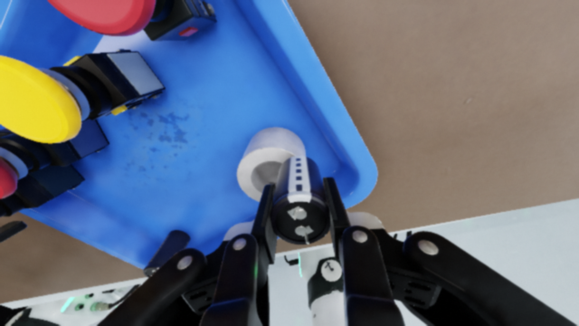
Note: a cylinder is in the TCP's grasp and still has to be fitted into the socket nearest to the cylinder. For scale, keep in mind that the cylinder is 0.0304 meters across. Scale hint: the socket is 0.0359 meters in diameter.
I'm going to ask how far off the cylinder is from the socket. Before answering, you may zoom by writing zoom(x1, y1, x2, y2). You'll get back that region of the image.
zoom(220, 100, 400, 280)
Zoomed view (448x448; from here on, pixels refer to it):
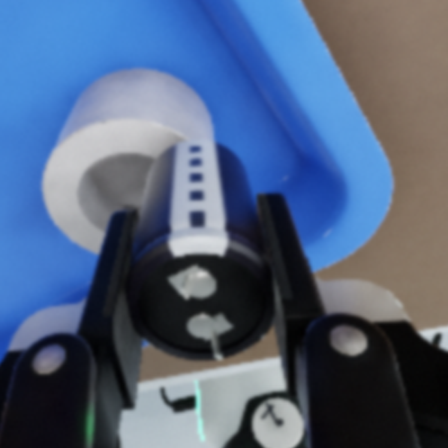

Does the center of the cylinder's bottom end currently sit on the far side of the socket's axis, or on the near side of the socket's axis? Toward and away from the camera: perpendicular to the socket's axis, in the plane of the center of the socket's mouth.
near side

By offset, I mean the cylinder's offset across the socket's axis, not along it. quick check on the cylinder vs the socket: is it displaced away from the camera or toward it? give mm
toward the camera, 13.0 mm

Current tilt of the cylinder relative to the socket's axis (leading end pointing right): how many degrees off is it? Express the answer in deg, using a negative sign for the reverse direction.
2

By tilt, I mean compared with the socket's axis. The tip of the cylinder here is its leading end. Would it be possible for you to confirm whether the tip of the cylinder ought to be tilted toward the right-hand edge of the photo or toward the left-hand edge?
It ought to be tilted toward the left-hand edge.

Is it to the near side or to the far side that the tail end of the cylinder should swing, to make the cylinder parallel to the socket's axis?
far side

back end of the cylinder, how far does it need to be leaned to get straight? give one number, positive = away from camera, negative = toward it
+9°
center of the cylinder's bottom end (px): (197, 185)
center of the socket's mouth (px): (131, 198)
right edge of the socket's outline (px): (185, 202)
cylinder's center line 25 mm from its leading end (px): (199, 230)
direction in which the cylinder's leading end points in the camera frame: [0.04, -0.39, 0.92]
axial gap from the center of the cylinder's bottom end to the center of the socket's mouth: 8.3 mm
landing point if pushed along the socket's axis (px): (196, 170)
